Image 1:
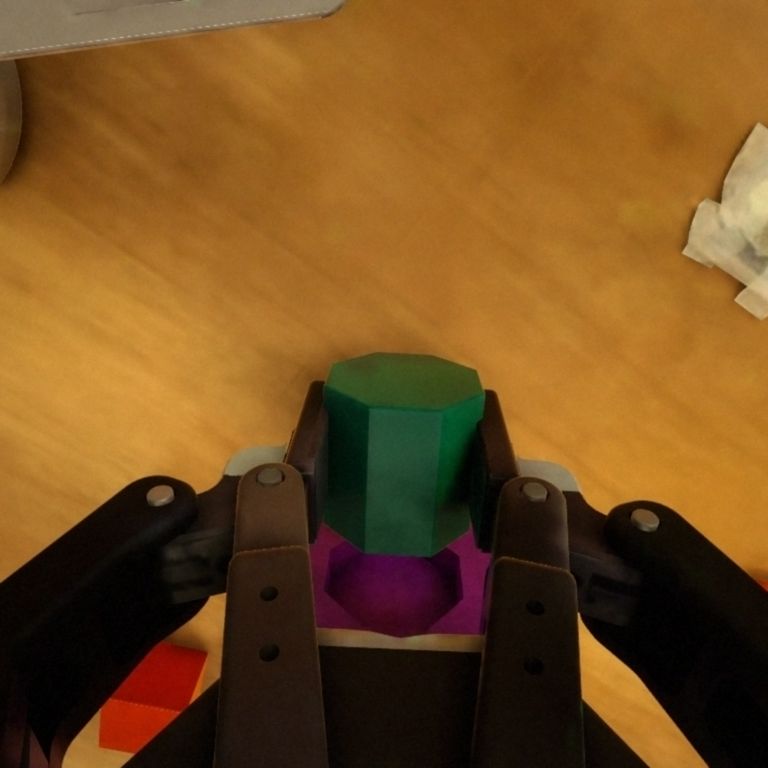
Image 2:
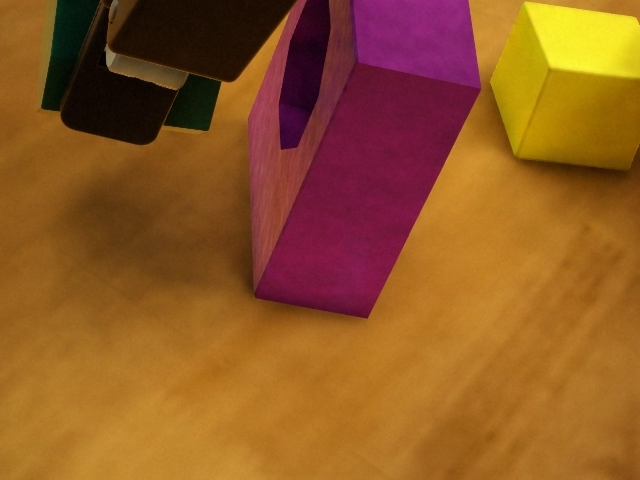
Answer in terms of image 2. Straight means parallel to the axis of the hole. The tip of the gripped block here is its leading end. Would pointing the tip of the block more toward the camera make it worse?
Yes

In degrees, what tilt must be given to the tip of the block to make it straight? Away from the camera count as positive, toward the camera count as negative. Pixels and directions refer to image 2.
+3°

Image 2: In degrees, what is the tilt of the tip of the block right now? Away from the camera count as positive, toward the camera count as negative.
-3°

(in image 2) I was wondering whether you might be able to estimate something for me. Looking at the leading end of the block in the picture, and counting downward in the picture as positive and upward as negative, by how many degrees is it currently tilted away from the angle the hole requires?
-4°

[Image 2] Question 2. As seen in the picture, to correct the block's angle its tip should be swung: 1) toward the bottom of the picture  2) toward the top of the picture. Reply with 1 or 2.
1

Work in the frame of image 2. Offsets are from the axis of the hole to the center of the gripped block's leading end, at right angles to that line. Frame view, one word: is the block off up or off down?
down

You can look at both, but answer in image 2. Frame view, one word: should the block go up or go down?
up
